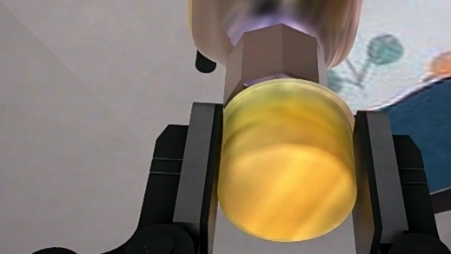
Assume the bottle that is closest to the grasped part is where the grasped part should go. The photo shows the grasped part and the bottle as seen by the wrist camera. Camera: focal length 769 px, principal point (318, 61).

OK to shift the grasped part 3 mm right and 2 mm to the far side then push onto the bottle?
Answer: No. That move goes the wrong way. Shift the grasped part 3 mm left and 2 mm to the far side. Then guide it straight on.
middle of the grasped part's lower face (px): (287, 129)
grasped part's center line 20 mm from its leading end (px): (287, 192)
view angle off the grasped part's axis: 43.3 degrees
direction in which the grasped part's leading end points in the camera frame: [-0.03, -0.62, 0.79]
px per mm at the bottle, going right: 4.0
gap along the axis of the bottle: 9 mm
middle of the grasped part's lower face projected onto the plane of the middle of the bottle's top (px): (287, 104)
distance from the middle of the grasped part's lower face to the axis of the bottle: 3 mm
